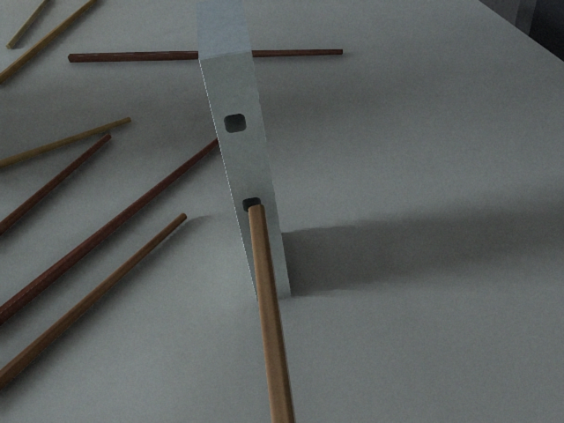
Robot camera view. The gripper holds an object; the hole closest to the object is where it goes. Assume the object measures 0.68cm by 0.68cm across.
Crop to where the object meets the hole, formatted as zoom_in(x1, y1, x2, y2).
zoom_in(210, 150, 320, 260)
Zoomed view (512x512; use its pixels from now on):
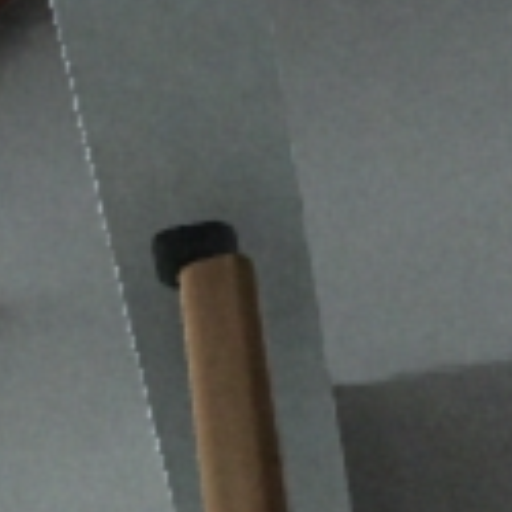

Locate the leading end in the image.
(220, 278)

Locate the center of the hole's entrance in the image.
(196, 255)

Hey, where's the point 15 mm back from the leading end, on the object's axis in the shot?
(235, 400)

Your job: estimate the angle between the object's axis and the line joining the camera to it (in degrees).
44°

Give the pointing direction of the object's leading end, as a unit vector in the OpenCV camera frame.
[-0.12, -0.70, 0.71]

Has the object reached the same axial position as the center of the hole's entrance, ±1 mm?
No

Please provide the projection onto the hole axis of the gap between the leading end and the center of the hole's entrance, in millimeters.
7.1 mm

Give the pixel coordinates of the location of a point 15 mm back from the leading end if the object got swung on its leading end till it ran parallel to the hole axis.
(237, 399)

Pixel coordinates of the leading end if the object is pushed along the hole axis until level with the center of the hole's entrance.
(212, 225)

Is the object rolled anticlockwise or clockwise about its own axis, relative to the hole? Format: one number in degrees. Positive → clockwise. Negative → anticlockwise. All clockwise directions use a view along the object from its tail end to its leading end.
-6

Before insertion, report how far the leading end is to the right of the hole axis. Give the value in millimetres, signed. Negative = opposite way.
1.8

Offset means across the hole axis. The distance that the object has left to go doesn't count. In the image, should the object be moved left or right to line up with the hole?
Left

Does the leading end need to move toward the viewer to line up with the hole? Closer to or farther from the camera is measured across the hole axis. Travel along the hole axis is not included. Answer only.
No

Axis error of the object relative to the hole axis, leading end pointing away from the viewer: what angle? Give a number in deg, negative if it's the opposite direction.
0
